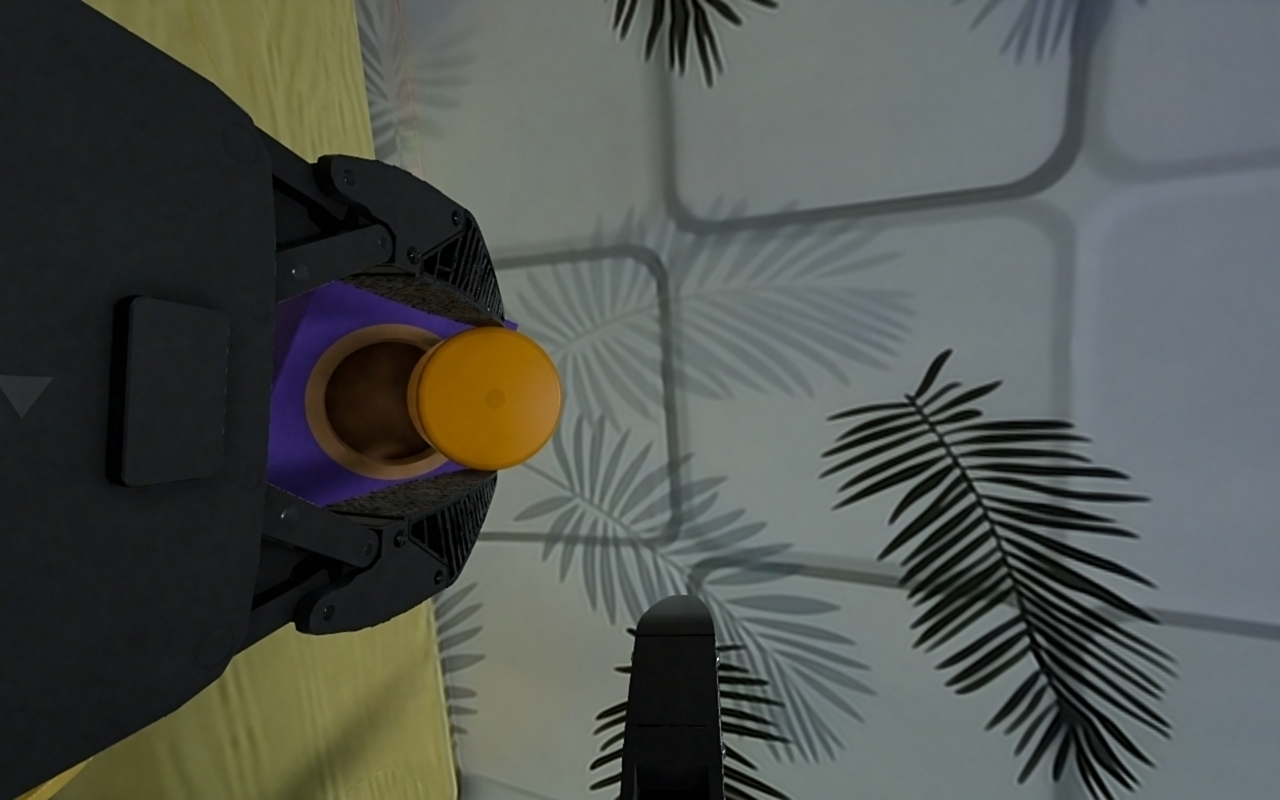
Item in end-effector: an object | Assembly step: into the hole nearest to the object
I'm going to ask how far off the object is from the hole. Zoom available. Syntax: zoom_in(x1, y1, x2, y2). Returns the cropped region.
zoom_in(140, 280, 590, 730)
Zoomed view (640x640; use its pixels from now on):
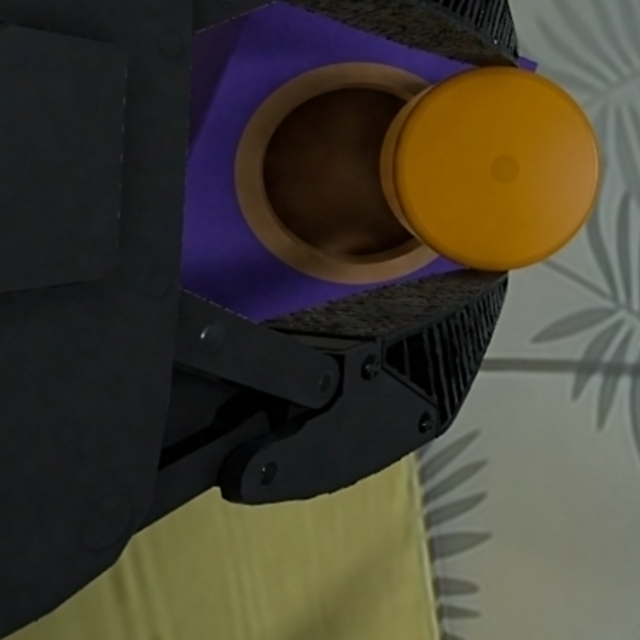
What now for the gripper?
Shift the object 28.8 mm left and 2.2 mm down in the image. Then slide it straight in.
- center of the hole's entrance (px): (366, 173)
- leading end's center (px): (475, 166)
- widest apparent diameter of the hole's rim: 202 px
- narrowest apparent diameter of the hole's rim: 182 px
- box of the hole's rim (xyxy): [259, 82, 461, 264]
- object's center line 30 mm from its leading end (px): (499, 168)
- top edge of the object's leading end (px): (474, 78)
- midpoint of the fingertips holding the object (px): (504, 168)
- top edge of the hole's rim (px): (365, 82)
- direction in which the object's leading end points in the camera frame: [-0.50, -0.02, 0.87]
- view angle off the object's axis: 12 degrees
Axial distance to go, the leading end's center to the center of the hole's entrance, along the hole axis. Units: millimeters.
Hard to tell from nearly end-on: about 12 to 37 mm. A side view would help.
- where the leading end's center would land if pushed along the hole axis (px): (463, 165)
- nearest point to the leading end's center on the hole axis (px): (372, 175)
